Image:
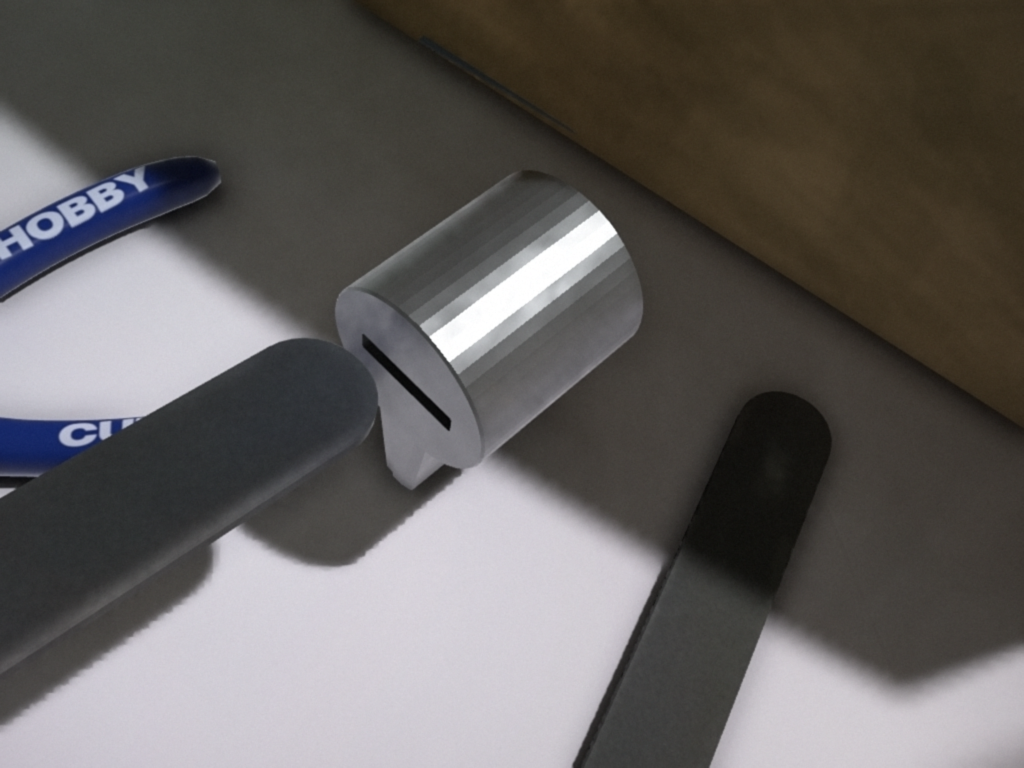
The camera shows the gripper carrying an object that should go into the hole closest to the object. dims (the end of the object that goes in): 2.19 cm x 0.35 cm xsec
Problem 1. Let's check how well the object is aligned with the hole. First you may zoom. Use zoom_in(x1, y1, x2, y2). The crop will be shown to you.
zoom_in(0, 140, 590, 730)
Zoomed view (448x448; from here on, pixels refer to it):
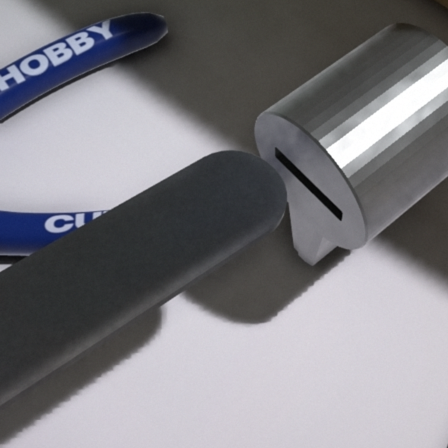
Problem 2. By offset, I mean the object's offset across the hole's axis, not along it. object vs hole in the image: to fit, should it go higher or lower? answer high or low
low
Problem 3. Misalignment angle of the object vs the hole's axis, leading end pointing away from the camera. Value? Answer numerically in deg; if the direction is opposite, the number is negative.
7
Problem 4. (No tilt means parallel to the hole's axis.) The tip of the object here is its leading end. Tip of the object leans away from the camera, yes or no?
Yes
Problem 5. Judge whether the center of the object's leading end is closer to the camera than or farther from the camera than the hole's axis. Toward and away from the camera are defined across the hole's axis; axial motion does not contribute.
closer
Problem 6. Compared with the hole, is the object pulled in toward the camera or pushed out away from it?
Pulled in
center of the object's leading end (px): (274, 172)
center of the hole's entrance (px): (308, 183)
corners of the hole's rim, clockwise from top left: (275, 145), (343, 212), (341, 222), (274, 156)
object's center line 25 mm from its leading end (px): (179, 230)
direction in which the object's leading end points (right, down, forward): [0.70, -0.48, 0.53]
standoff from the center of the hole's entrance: 8.0 mm
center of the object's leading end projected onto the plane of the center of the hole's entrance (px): (302, 152)
